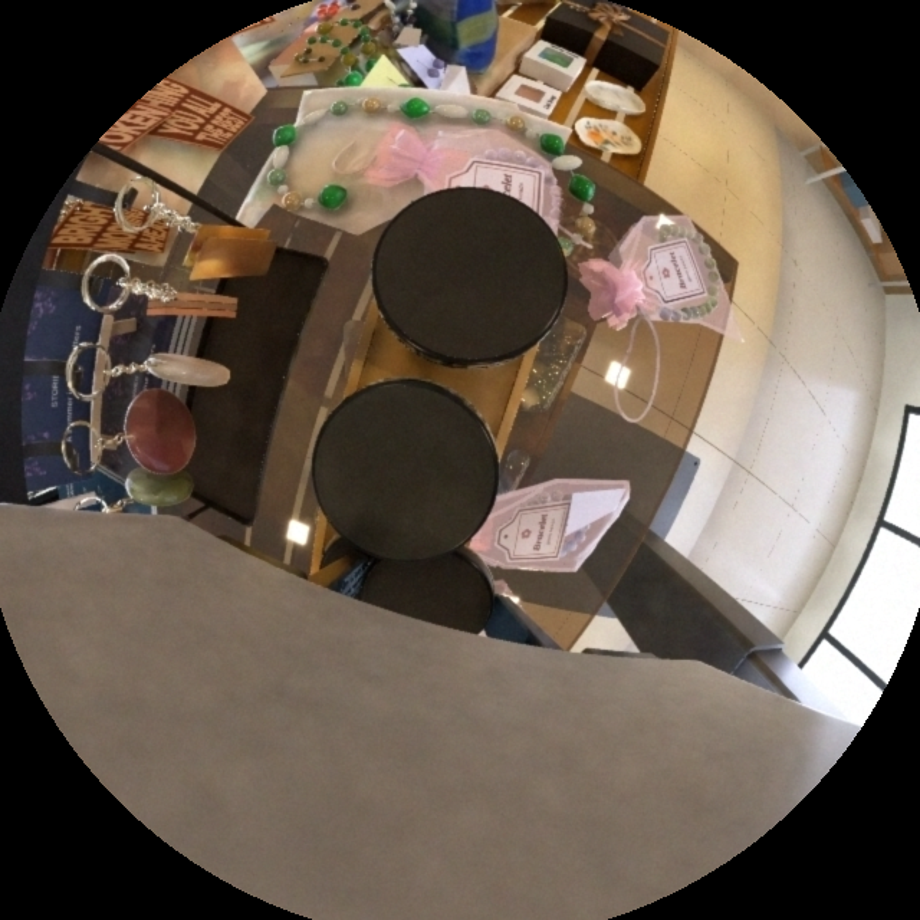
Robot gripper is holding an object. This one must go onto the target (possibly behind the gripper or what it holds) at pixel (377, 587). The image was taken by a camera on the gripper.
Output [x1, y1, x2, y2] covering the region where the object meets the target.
[230, 460, 660, 890]
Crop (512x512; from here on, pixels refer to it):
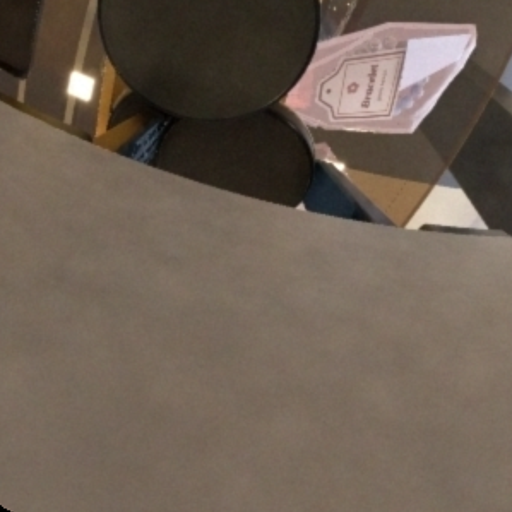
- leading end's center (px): (235, 158)
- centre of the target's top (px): (175, 151)
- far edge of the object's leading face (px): (223, 213)
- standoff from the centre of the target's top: 4 mm
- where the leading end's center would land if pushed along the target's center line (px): (236, 152)
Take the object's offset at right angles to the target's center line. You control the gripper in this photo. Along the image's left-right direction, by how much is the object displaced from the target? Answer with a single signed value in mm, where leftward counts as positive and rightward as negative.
-26 mm
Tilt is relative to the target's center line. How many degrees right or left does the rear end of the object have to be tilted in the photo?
4.1° right.
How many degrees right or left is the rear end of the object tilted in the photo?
4.1° left.
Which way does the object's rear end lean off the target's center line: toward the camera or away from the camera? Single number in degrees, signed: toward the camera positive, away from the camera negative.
1.2
